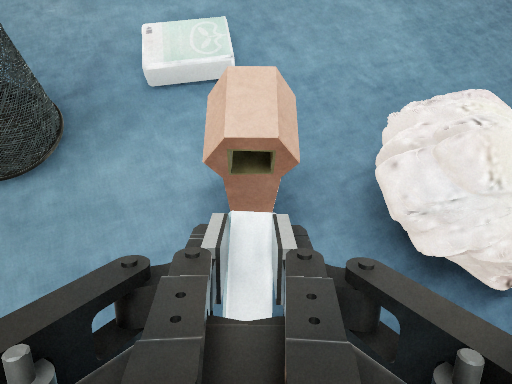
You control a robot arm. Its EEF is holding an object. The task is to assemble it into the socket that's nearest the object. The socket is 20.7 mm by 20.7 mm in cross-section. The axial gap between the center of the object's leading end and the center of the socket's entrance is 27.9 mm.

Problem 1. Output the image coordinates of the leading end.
[250, 213]
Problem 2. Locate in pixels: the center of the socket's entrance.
[251, 162]
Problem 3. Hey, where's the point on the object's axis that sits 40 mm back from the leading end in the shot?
[249, 305]
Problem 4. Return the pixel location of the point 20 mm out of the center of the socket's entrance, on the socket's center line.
[251, 198]
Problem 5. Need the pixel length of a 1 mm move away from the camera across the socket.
1.1
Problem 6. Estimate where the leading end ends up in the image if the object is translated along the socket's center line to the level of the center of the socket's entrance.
[250, 162]
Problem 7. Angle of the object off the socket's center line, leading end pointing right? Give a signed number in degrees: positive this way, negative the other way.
0
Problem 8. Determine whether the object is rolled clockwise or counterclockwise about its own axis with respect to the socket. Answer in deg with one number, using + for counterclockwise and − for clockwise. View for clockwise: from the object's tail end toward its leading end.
-11
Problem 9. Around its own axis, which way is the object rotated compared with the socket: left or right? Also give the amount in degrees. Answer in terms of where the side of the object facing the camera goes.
right, 11 deg
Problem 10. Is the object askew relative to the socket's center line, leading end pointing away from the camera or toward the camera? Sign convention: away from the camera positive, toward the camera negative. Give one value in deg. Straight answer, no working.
-11
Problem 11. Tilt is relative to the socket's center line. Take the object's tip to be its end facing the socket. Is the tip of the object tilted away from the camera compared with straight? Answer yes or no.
no
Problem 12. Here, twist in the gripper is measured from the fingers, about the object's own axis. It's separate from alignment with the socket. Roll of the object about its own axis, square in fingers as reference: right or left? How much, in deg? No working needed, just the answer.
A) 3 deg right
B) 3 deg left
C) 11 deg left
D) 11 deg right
D
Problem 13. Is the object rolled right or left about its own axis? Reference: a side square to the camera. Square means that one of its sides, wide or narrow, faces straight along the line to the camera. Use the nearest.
right
